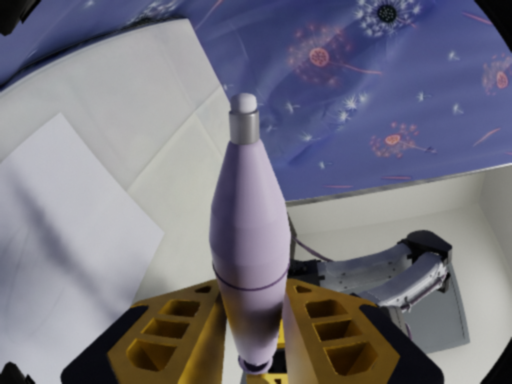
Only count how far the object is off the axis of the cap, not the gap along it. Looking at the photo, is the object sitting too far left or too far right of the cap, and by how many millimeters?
Too far right, 4.3 mm
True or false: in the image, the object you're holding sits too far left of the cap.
False
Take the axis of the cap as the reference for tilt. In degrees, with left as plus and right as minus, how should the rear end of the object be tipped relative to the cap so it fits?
+8°
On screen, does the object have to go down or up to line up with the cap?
Down
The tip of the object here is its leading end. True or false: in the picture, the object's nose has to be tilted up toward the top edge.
True
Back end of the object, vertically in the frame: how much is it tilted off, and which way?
11°, up
